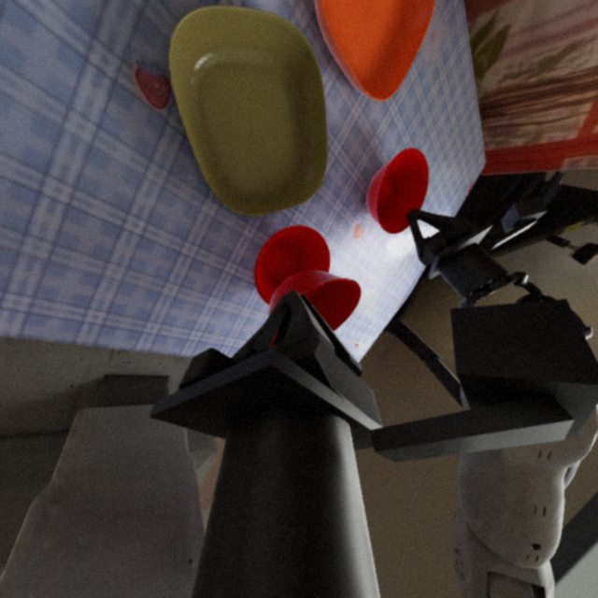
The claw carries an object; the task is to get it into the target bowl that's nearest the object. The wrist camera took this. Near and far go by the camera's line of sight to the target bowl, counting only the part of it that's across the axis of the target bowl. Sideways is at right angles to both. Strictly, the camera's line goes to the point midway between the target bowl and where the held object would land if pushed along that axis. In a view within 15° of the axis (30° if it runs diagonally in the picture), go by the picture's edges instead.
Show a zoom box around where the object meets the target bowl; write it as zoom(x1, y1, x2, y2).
zoom(200, 210, 390, 400)
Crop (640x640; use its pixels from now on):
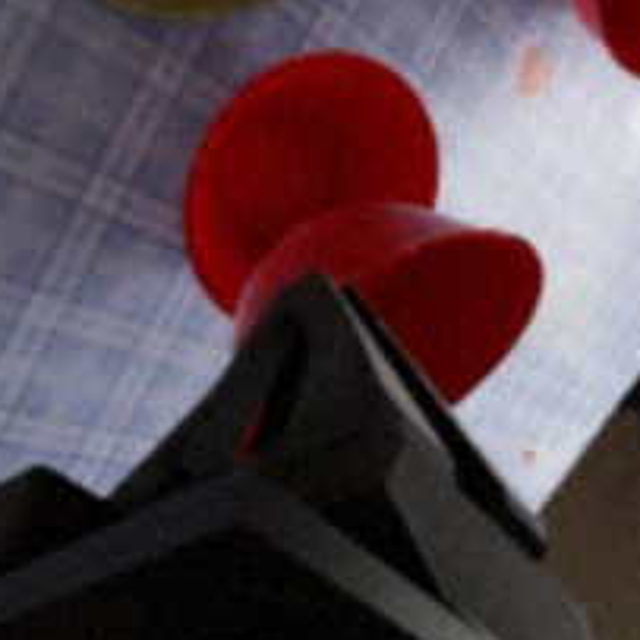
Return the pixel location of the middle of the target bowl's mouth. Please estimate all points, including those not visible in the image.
(324, 205)
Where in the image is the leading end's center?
(323, 268)
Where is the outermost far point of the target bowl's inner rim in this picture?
(406, 265)
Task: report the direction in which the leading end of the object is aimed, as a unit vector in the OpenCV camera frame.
[-0.47, -0.69, 0.55]
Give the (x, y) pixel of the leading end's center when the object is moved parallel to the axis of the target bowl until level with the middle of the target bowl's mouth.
(287, 241)
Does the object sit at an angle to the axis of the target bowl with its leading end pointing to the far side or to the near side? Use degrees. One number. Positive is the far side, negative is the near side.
-13
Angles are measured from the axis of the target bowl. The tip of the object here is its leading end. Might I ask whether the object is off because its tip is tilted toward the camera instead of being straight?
Yes
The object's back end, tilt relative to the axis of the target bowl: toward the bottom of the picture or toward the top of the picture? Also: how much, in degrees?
16 degrees down
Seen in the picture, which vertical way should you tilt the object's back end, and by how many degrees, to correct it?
Up, 16°
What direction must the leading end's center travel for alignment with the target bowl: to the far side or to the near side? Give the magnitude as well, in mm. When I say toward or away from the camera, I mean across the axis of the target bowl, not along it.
5.3 mm to the far side
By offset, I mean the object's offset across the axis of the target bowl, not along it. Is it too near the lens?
Yes
